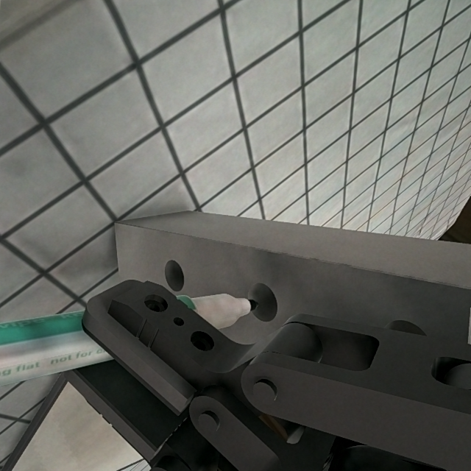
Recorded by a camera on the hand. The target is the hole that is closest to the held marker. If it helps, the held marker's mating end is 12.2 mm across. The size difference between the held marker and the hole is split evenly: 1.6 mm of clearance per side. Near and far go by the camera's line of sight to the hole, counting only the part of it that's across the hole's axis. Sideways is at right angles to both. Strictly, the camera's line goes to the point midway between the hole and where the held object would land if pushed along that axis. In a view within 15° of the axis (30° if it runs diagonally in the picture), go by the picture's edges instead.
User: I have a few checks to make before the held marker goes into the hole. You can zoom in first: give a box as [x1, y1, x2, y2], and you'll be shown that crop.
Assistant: [180, 250, 300, 370]
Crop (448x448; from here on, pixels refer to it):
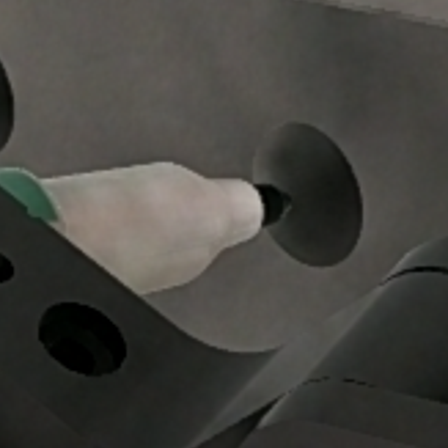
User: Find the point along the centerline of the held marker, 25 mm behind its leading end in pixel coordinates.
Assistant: (104, 236)
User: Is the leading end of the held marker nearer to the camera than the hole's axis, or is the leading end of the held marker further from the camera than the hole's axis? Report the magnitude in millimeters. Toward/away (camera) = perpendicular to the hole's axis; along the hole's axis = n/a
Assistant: further, 2.3 mm
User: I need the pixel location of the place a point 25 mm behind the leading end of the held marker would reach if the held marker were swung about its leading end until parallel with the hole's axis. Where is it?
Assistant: (108, 270)
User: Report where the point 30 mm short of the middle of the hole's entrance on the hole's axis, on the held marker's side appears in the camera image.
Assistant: (85, 281)
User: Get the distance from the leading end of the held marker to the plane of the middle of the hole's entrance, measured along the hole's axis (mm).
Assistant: 0.4 mm
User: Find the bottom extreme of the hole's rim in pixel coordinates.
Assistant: (333, 265)
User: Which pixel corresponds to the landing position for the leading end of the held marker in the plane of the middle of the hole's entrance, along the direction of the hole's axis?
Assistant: (290, 199)
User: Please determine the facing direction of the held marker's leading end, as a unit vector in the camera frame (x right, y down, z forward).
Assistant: [0.73, -0.03, 0.68]
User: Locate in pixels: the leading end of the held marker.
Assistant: (288, 200)
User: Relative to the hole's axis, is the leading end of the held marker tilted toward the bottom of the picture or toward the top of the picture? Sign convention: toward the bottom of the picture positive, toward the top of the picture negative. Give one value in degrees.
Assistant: 7
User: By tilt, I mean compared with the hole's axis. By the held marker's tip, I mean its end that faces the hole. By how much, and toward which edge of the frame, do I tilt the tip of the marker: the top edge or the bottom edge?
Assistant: 7° toward the top edge
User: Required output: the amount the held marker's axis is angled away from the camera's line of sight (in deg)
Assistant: 45°
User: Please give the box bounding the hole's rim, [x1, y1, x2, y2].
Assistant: [252, 122, 362, 267]
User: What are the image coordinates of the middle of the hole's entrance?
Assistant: (305, 194)
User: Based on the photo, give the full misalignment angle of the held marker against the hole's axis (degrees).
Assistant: 8°
